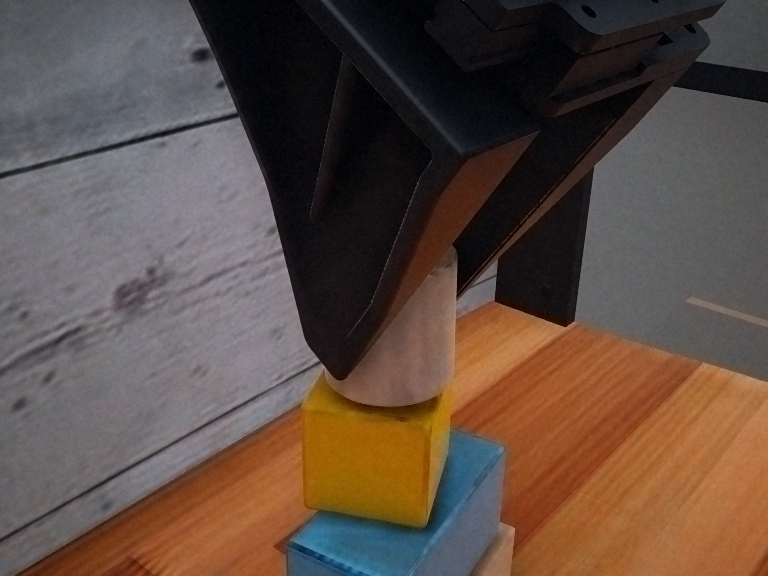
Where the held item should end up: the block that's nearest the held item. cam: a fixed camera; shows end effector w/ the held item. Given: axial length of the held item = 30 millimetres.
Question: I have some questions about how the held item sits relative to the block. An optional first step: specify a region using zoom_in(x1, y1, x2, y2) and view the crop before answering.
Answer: zoom_in(240, 250, 540, 550)
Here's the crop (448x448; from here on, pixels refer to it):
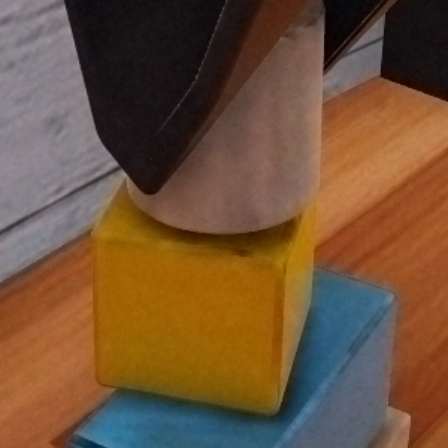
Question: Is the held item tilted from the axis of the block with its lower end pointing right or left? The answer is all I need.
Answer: Right
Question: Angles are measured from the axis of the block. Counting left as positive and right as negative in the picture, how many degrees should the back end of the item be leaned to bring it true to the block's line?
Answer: -2°
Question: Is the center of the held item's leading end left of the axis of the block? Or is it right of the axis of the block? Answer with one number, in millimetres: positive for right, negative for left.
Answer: 2.0
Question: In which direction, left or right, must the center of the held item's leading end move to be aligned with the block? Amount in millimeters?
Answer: Left, 2.0 mm
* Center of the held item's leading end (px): x=223, y=185
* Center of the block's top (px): x=210, y=192
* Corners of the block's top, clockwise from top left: x=146, y=133, x=320, y=156, x=285, y=261, x=88, y=231
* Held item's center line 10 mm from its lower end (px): x=222, y=126
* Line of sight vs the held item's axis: 60°
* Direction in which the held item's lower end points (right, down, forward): [0.01, 0.91, 0.42]
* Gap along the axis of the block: 2.1 mm
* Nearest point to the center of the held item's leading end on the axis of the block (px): x=210, y=180
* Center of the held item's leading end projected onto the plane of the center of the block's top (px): x=222, y=197
